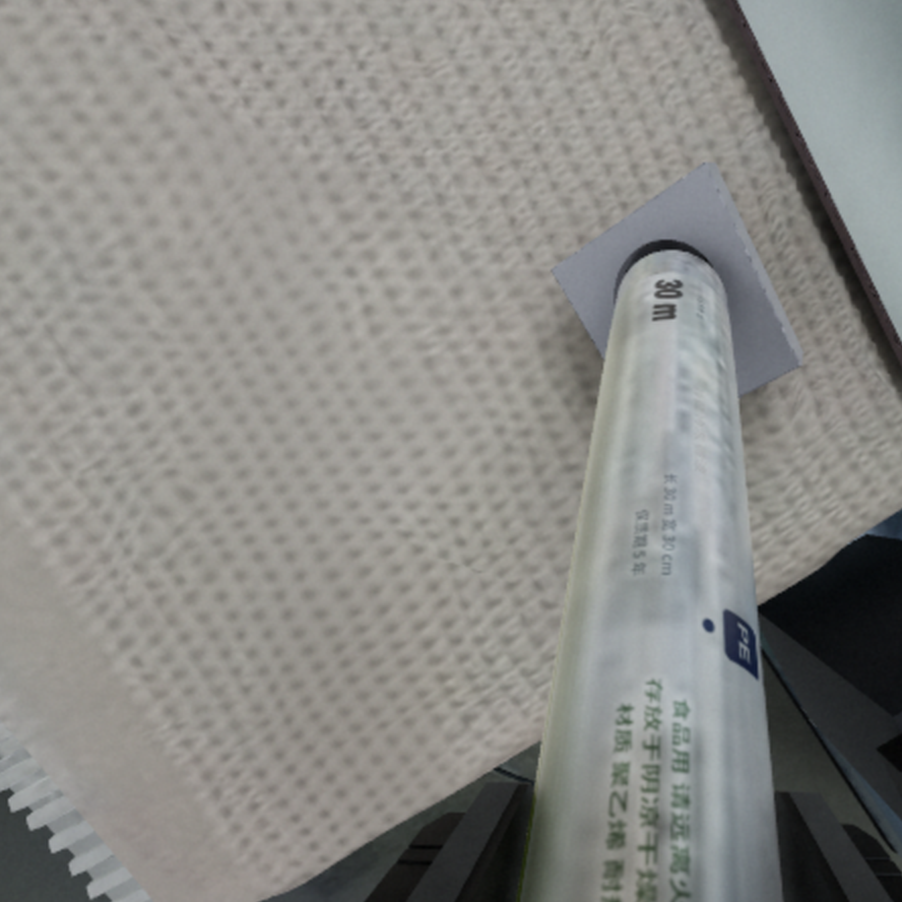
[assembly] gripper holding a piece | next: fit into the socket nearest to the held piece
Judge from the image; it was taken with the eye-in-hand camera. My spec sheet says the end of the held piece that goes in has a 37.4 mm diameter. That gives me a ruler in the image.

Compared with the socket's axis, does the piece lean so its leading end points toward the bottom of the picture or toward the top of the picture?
Up
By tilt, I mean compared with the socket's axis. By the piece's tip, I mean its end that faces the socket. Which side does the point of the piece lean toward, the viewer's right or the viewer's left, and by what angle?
The viewer's left, 10°
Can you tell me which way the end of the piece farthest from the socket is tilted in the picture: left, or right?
Right
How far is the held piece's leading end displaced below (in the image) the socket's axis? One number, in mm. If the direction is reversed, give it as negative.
0
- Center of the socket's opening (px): (667, 301)
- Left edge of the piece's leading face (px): (617, 308)
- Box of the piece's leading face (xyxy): [617, 248, 726, 355]
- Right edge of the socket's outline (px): (722, 303)
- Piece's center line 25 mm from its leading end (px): (670, 343)
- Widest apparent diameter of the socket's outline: 119 px
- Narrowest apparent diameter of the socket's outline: 108 px
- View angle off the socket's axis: 15°
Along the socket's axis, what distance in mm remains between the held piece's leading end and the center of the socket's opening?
Hard to tell from this far: roughly 0 to 24 mm. A closer look would settle it.
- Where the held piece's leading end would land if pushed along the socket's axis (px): (675, 302)
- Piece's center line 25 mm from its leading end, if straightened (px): (655, 318)
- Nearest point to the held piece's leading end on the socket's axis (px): (663, 304)
